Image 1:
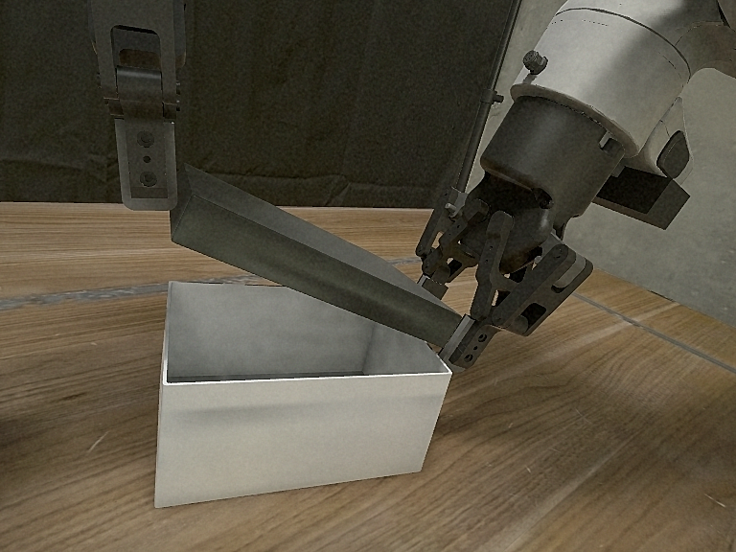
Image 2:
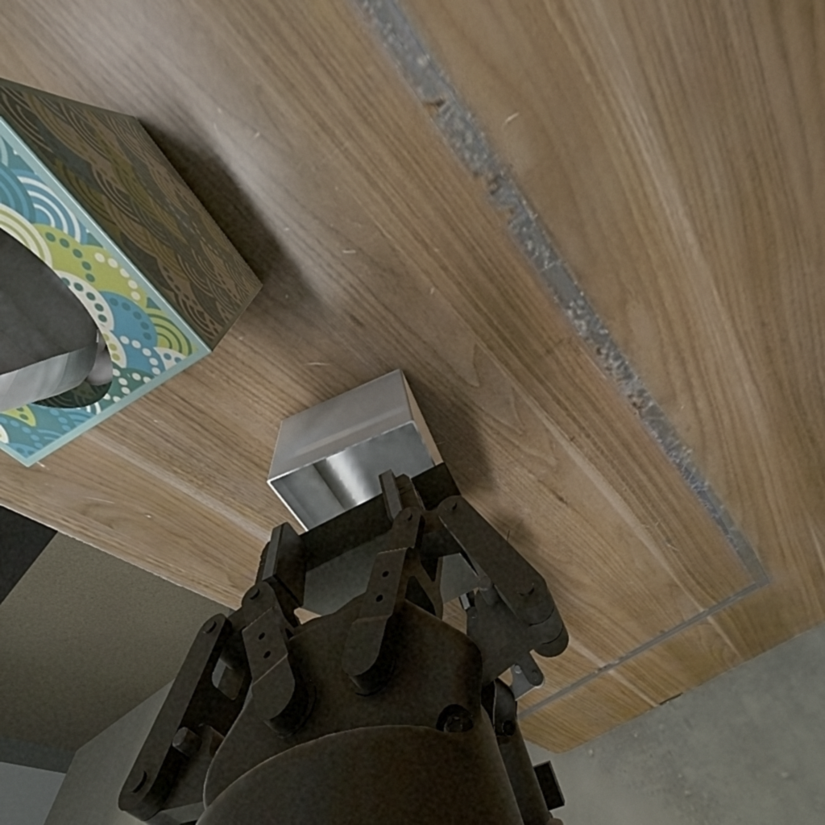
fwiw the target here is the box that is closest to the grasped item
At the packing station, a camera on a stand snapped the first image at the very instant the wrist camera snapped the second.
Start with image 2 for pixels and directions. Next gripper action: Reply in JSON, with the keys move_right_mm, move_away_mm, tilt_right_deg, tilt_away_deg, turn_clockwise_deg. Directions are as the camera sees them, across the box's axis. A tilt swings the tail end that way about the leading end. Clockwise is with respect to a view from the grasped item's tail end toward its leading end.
{"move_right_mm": -6.7, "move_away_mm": 7.3, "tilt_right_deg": -11, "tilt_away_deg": -17, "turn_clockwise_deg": 1}
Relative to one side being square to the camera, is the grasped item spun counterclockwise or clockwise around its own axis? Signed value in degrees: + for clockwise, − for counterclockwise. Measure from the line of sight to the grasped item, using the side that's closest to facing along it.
-11.2
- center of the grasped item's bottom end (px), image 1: (302, 268)
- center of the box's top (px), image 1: (304, 324)
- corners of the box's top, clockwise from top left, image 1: (168, 280), (384, 290), (454, 374), (162, 385)
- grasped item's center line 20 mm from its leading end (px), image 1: (317, 239)
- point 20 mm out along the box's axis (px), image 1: (309, 296)
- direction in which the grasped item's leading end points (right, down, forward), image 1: [-0.47, 0.87, 0.13]
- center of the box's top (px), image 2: (386, 524)
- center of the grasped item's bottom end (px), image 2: (399, 552)
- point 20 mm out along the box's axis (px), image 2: (388, 545)
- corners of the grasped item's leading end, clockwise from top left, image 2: (258, 555), (445, 460), (489, 550), (369, 611)
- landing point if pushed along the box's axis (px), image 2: (394, 516)
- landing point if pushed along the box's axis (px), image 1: (293, 317)
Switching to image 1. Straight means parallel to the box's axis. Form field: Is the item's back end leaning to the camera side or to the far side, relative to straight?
The back end leans 11.8° to the far side.
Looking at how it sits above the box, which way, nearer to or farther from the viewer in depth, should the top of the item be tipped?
Toward the viewer
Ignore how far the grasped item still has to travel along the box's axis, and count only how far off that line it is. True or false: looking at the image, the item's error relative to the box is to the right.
False
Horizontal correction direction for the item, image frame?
right
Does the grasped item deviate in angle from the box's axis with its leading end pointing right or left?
left
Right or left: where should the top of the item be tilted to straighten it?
left
